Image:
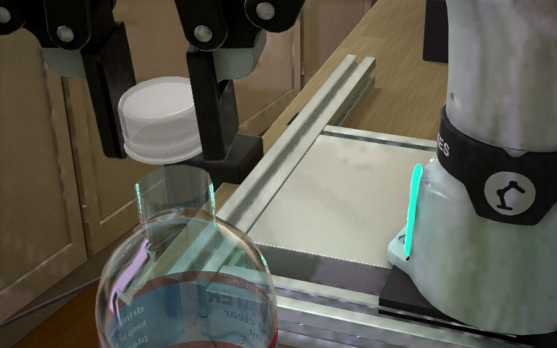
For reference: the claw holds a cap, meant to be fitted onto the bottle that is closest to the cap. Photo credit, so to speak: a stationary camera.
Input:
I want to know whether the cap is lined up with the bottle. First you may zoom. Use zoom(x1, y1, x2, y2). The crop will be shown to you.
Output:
zoom(70, 30, 260, 220)
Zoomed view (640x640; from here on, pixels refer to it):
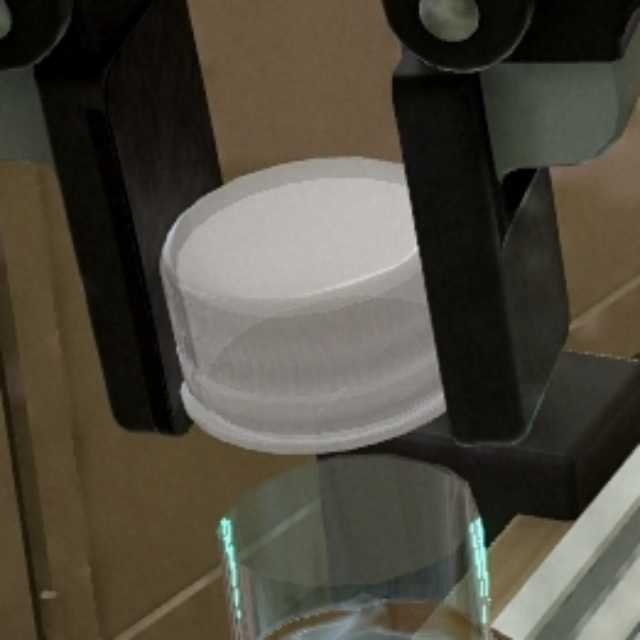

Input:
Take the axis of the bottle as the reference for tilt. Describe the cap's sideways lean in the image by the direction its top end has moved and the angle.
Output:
Left, 4.9°

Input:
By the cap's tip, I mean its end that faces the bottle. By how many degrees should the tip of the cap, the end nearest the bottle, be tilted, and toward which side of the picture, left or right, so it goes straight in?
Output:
4.9° to the left

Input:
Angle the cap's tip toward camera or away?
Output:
toward

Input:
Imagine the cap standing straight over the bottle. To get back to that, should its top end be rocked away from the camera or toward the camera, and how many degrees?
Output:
Away from the camera, 4.8 degrees.
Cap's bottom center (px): (335, 366)
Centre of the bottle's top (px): (349, 517)
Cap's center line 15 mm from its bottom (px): (306, 225)
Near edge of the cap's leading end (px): (345, 451)
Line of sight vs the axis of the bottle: 60.0°
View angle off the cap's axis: 58.2°
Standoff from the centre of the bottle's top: 16.2 mm
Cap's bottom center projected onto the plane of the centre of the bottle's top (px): (351, 518)
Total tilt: 6.9°
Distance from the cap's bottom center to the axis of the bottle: 0.2 mm
